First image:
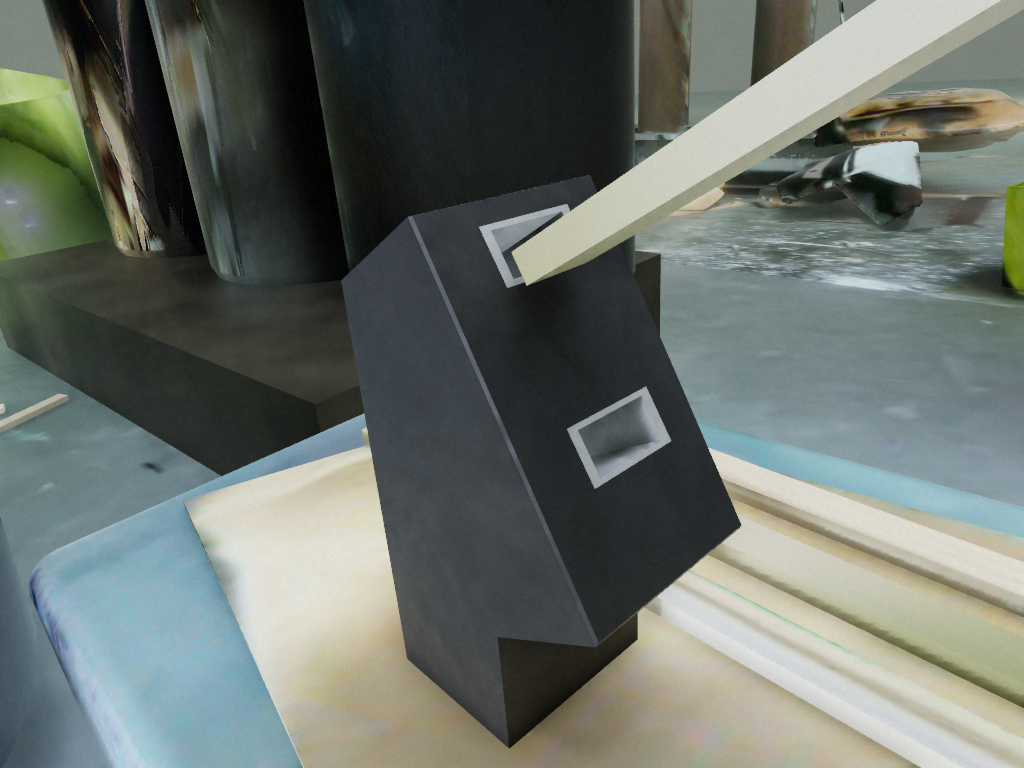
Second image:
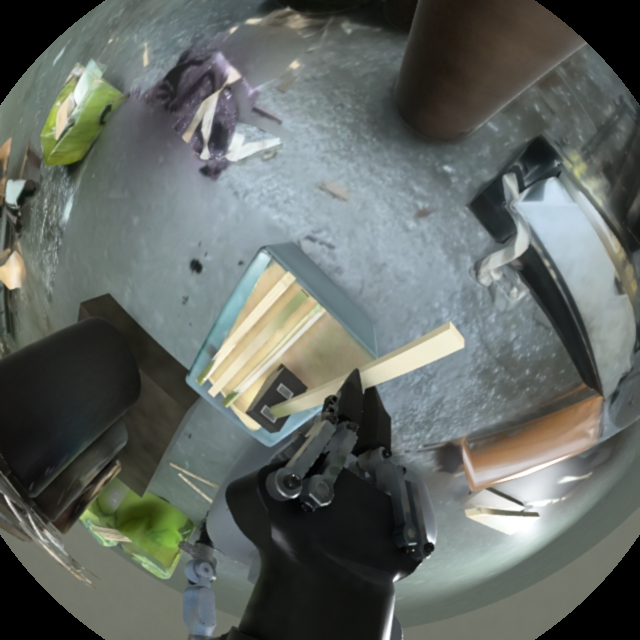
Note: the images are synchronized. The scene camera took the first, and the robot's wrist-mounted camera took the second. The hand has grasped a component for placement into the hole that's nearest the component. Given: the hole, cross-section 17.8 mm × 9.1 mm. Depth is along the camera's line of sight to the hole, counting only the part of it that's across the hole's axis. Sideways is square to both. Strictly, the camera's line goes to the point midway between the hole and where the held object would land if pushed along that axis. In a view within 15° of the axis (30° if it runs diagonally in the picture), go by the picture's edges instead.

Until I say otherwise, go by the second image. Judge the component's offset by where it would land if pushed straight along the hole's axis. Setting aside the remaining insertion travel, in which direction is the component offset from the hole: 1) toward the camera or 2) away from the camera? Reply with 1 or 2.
2
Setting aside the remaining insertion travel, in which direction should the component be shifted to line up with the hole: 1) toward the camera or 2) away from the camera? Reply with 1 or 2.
1
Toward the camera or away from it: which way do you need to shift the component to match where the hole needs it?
Toward
